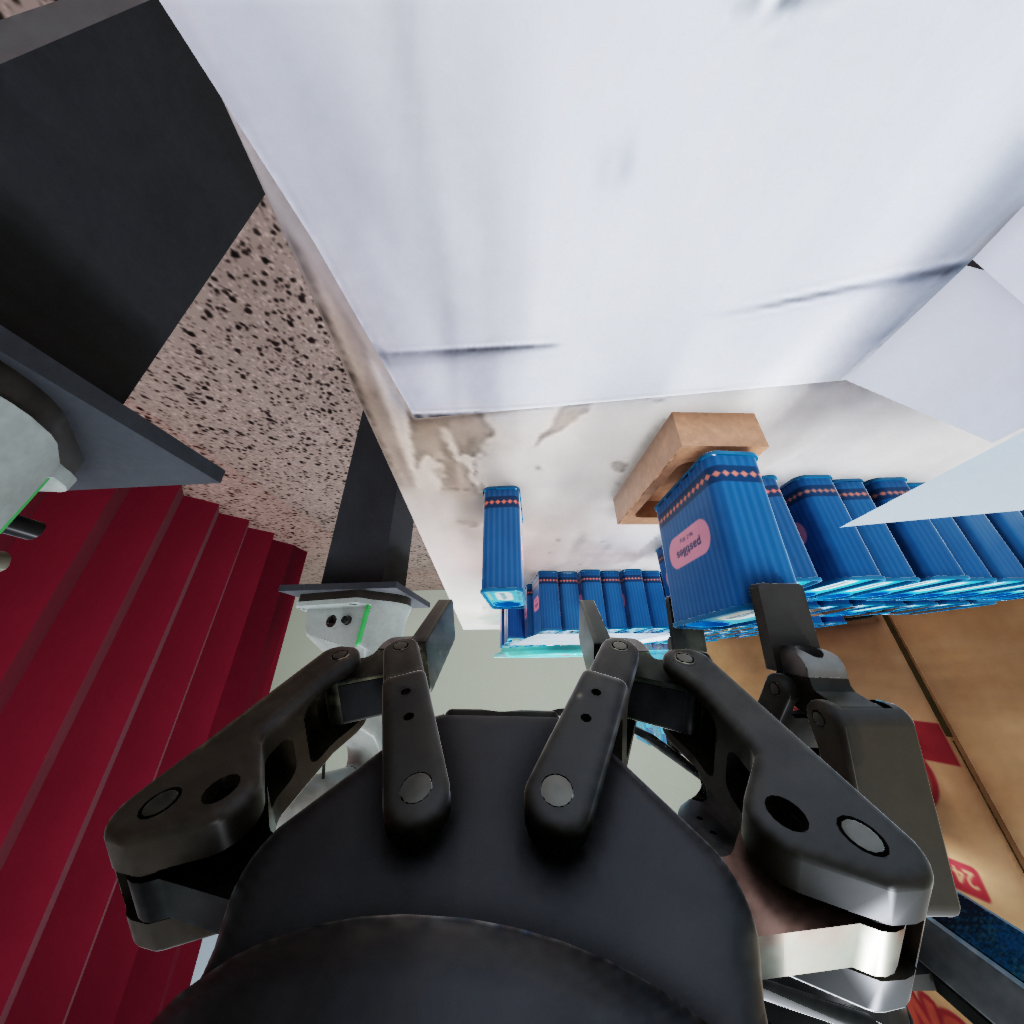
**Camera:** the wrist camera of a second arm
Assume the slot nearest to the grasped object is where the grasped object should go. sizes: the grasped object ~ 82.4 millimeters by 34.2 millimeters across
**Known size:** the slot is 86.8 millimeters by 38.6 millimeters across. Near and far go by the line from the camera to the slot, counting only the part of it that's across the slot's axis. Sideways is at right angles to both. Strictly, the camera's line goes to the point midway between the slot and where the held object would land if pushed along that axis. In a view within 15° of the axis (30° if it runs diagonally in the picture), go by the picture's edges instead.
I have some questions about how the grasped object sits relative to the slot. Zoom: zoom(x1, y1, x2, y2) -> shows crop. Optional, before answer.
zoom(550, 300, 900, 650)
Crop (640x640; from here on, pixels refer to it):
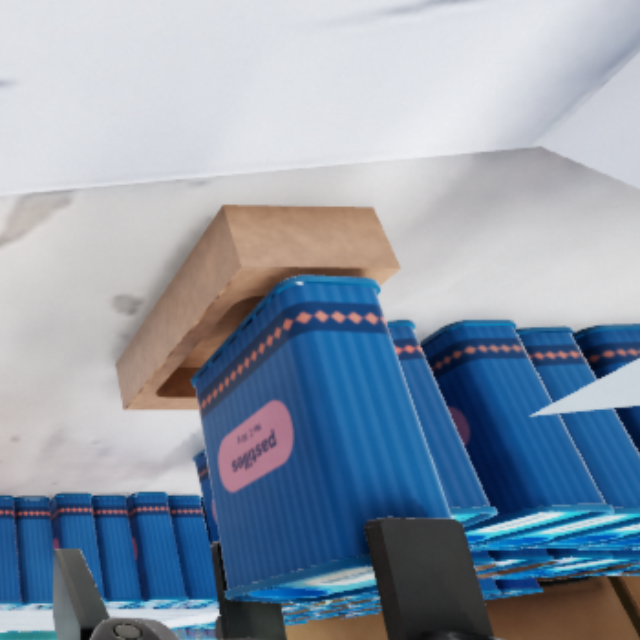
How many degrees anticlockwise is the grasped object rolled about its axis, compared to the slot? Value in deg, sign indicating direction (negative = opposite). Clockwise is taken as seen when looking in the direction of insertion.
2
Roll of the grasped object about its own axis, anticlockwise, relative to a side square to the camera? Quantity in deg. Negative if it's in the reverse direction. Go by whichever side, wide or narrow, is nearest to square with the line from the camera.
-33
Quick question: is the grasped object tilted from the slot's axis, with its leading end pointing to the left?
no
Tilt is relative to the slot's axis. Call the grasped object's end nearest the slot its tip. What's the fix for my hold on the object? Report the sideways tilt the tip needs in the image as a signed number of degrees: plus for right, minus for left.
-3°
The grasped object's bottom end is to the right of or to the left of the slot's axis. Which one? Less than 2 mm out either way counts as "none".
right
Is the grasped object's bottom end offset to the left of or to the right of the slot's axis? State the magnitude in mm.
14 mm right
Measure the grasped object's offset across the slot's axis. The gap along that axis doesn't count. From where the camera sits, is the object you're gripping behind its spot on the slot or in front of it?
In front
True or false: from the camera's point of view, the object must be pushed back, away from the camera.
True
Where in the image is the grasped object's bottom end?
(270, 339)
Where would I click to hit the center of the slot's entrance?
(233, 354)
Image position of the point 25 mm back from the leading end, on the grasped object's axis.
(284, 397)
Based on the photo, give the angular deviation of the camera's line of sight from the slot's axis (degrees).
65
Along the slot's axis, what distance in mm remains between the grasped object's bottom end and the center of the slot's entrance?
5 mm
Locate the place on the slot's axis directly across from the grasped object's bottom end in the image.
(236, 364)
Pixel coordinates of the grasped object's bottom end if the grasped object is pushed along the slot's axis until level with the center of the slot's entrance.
(267, 329)
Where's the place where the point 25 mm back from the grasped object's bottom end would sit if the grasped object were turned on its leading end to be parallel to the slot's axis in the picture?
(288, 397)
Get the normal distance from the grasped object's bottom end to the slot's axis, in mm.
21
